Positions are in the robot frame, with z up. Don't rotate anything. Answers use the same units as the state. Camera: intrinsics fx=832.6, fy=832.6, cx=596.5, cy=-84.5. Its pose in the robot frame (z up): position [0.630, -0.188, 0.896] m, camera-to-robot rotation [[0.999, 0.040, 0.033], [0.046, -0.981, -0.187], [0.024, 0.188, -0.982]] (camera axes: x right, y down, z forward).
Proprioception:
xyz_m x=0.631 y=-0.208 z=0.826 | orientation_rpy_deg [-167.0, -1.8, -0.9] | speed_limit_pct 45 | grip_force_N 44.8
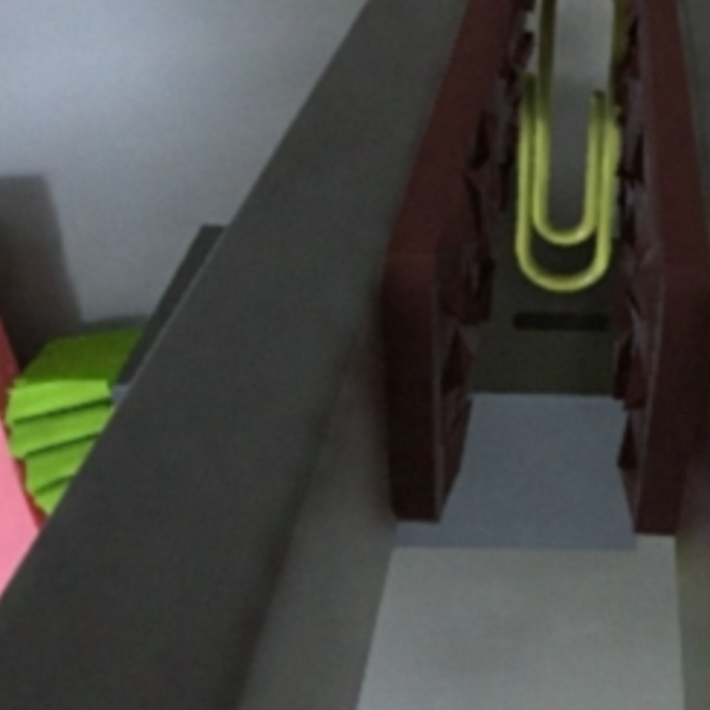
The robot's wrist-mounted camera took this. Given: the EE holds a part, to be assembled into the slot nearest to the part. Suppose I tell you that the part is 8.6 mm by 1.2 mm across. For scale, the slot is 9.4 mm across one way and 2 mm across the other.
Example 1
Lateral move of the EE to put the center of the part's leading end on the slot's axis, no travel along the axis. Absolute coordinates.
x=0.631 y=-0.208 z=0.828
